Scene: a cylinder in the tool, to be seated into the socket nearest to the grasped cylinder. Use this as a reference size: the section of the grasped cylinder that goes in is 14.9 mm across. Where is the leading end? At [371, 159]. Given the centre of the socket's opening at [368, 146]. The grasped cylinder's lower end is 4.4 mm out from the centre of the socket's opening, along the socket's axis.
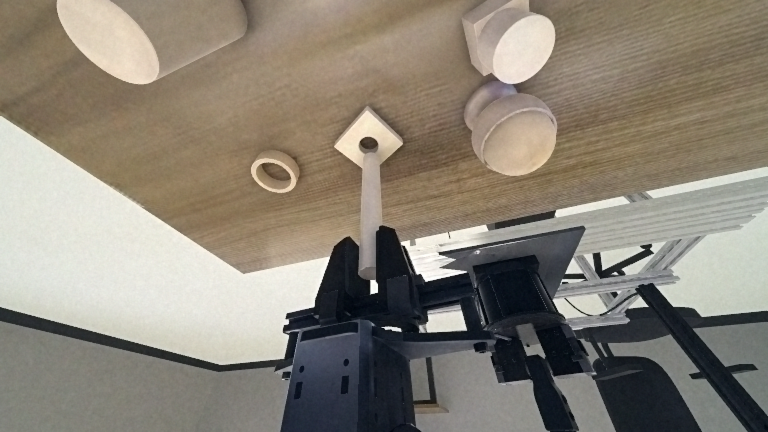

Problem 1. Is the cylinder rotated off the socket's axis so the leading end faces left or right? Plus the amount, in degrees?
left, 1 degree
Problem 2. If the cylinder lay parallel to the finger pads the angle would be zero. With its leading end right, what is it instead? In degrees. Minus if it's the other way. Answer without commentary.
0
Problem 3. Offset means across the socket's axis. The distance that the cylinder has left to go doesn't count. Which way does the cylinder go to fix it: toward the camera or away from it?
Toward the camera, 10.7 mm.
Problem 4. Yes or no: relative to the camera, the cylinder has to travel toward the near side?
Yes
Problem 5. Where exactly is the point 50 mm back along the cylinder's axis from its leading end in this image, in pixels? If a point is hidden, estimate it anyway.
[370, 195]
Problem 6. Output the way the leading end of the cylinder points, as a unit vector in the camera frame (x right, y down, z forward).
[-0.03, -0.72, 0.69]
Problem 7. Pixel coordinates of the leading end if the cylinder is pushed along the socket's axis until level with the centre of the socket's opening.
[371, 156]
